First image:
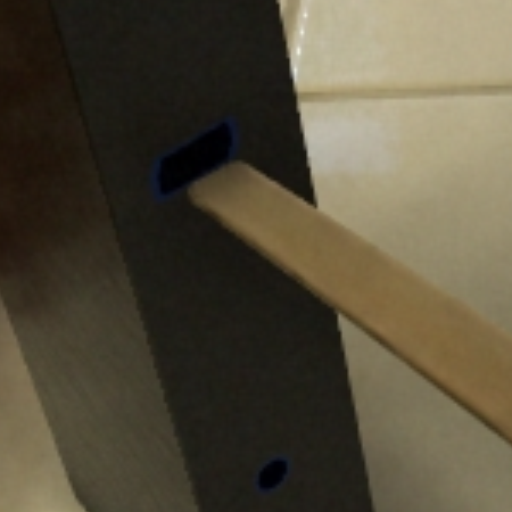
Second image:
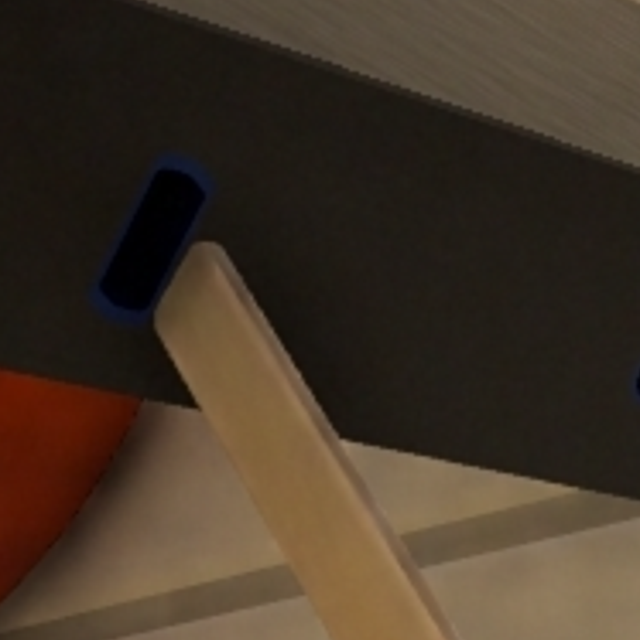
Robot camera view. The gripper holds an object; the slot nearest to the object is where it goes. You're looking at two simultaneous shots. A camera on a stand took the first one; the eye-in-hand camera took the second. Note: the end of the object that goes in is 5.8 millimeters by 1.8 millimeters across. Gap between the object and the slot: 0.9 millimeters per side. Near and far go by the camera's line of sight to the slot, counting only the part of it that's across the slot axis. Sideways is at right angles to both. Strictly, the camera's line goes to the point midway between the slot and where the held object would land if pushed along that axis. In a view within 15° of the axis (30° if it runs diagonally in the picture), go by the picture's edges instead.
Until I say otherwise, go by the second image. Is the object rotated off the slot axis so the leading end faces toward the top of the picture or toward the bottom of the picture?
Up
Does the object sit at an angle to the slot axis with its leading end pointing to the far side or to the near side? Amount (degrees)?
Far side, 8°
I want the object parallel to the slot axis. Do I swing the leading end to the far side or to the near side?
Near side
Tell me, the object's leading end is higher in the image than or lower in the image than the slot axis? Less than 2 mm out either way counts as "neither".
neither
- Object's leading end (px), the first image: [214, 179]
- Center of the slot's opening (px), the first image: [195, 159]
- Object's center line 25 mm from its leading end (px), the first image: [394, 319]
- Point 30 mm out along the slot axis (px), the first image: [472, 363]
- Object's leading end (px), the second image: [183, 280]
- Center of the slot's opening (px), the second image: [152, 241]
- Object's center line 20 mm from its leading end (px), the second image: [332, 533]
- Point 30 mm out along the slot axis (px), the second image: [514, 582]
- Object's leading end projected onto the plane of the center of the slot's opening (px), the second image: [150, 248]
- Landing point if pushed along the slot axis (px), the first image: [191, 162]
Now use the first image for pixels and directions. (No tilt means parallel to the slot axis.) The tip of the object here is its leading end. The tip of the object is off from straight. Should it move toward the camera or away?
toward
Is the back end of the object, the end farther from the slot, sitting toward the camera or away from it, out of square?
Toward the camera
